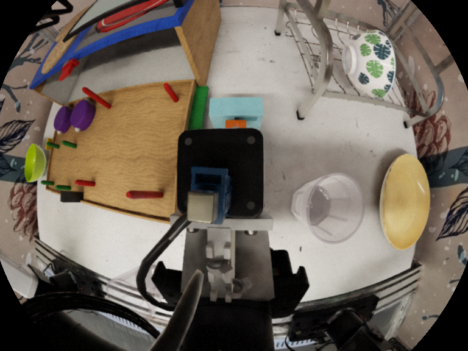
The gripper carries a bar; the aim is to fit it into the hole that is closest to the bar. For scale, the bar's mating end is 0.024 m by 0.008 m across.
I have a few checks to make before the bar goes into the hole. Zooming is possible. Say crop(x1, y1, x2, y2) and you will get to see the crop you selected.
crop(190, 60, 290, 160)
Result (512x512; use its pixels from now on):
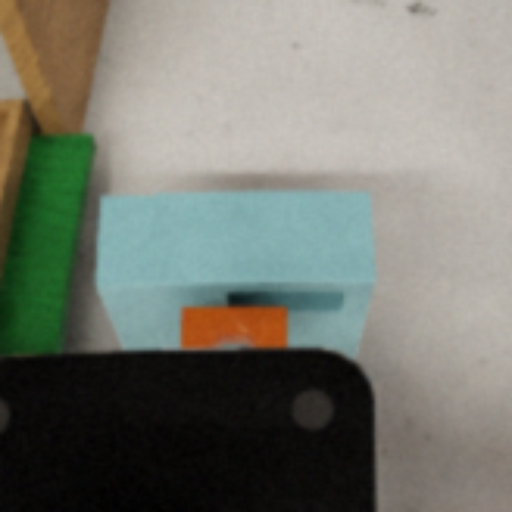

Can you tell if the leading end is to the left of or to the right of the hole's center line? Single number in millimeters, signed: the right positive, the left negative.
-11.7

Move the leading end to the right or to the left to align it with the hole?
right

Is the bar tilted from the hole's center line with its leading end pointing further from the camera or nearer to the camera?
nearer

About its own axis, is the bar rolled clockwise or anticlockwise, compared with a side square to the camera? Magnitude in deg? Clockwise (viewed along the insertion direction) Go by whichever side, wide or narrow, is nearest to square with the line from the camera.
2° anticlockwise
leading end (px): (234, 311)
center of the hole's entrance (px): (284, 301)
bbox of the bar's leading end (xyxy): [181, 306, 287, 317]
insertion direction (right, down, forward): [0.00, -0.99, 0.10]
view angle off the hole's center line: 65°
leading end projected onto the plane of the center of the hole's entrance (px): (234, 298)
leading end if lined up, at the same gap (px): (285, 315)
